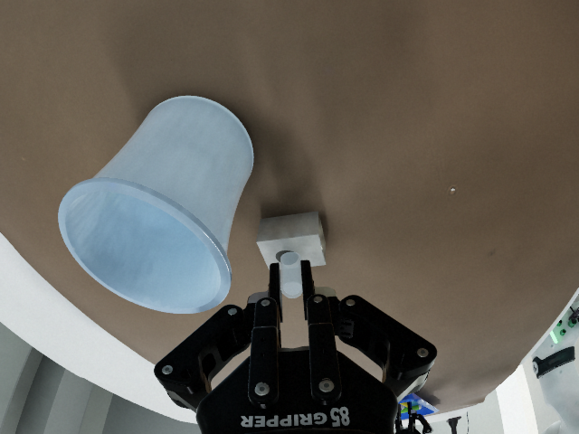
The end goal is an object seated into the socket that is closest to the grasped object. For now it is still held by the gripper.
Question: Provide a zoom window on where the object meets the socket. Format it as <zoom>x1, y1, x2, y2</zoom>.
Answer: <zoom>250, 220, 350, 320</zoom>
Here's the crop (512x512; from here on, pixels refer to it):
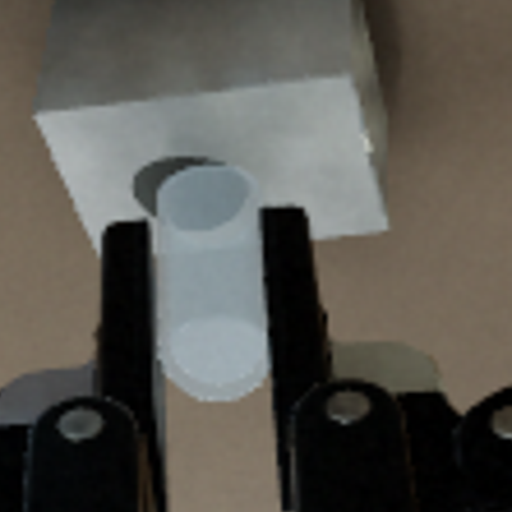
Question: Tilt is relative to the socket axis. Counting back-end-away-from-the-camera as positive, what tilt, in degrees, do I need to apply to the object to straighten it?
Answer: 14 degrees
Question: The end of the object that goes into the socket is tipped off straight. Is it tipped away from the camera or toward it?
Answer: away
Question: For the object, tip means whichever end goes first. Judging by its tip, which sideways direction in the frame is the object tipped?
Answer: Left
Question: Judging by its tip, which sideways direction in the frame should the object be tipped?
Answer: Right
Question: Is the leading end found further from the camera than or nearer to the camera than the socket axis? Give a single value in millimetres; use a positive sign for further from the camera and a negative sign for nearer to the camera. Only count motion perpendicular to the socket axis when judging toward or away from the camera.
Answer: -1
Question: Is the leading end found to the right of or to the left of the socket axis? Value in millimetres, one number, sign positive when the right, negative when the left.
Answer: 3
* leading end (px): (210, 205)
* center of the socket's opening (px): (190, 193)
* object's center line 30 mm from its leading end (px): (217, 339)
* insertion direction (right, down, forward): [0.06, -0.66, 0.75]
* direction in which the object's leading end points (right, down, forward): [-0.02, -0.46, 0.89]
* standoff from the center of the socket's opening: 3 mm
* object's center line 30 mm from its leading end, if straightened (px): (197, 376)
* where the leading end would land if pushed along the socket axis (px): (211, 190)
